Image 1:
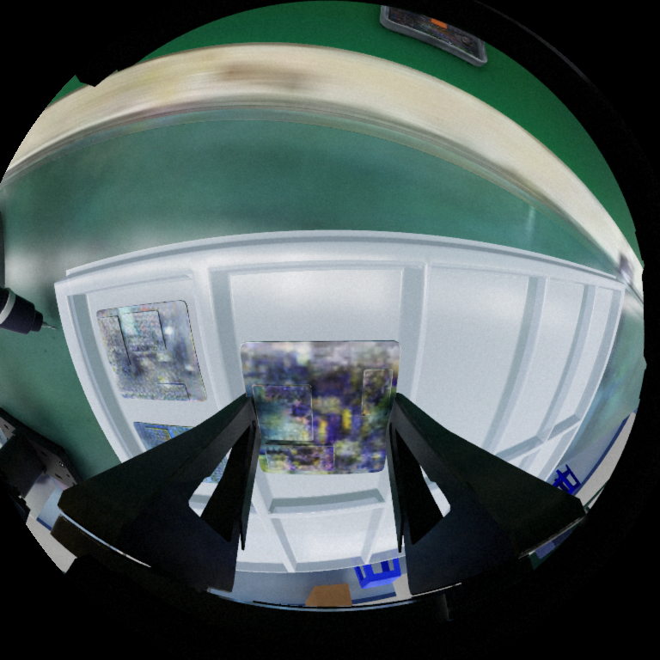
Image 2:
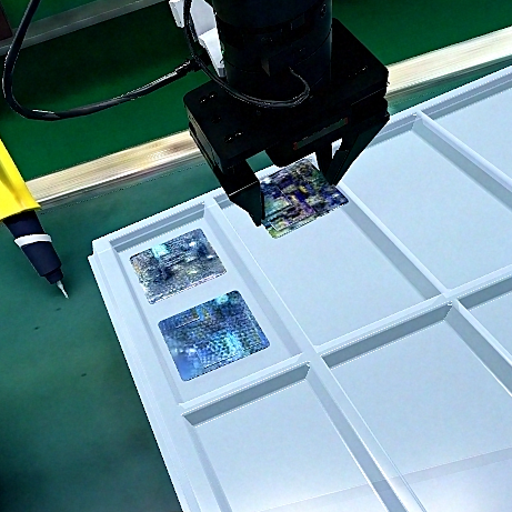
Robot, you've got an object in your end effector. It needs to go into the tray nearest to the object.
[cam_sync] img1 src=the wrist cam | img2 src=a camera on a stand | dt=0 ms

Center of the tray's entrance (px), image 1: (325, 433)
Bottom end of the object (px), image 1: (321, 419)
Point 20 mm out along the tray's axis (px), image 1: (329, 461)
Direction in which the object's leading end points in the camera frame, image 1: [-0.02, -0.27, 0.96]
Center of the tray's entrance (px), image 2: (312, 238)
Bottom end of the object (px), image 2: (290, 197)
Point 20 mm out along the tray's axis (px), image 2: (313, 218)
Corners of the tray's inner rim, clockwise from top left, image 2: (212, 197), (311, 155), (444, 292), (314, 347)
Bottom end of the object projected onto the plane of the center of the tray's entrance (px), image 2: (291, 218)
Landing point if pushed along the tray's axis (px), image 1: (316, 391)

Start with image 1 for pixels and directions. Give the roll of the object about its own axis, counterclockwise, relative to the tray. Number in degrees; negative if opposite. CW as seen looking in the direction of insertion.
-1

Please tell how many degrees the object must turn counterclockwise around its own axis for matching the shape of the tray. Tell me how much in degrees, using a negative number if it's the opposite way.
1

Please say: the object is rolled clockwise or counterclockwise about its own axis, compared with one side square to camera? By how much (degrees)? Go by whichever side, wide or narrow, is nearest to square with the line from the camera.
1° counterclockwise

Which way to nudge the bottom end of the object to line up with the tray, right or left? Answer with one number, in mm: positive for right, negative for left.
0.7

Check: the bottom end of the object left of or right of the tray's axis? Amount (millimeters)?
0.7 mm left

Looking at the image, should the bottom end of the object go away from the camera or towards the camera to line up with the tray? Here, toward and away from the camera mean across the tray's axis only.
Away

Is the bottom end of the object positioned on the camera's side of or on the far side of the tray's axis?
Camera's side

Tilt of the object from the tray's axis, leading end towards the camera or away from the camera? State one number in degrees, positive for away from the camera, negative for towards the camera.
4

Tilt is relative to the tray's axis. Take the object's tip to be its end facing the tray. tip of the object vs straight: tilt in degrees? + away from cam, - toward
+4°

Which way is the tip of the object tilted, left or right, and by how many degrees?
Right, 5 degrees

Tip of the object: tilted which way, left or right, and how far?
5° to the right
